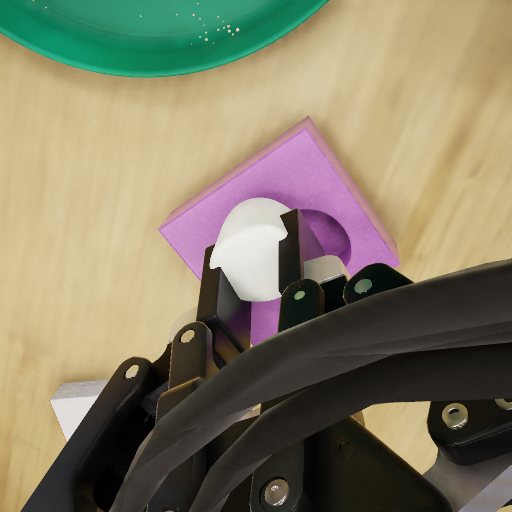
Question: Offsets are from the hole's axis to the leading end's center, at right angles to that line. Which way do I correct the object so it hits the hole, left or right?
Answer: right

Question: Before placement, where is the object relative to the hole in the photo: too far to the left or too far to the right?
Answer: It's too far to the left.

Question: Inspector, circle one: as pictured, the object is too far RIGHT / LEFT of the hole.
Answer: Left

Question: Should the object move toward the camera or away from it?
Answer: away
